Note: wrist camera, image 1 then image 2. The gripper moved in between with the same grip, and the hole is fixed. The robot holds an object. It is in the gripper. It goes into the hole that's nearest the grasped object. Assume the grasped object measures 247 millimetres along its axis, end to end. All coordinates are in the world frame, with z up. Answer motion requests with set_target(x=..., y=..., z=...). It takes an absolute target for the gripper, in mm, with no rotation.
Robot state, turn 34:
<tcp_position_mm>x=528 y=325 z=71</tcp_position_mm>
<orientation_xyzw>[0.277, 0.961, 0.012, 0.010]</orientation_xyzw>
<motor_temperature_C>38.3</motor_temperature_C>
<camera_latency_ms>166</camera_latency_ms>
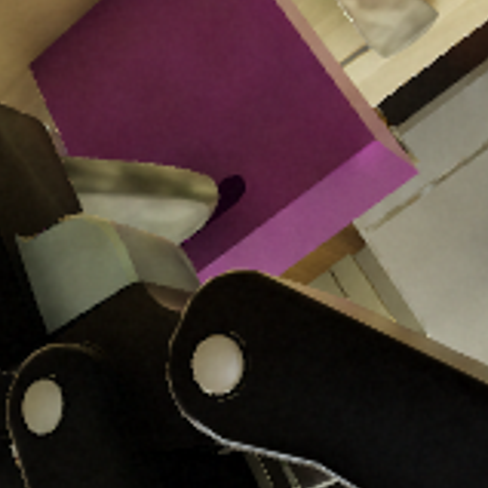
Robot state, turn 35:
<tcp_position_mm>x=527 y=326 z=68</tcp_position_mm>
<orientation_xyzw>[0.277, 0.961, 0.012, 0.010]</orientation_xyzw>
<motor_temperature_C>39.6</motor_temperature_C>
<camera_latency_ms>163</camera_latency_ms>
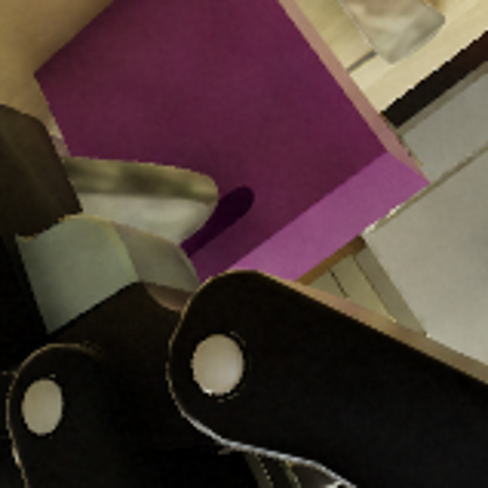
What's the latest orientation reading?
[0.277, 0.961, 0.012, 0.010]
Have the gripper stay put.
set_target(x=527, y=326, z=68)
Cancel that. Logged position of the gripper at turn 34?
x=528 y=325 z=71
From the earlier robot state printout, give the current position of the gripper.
x=527 y=326 z=68
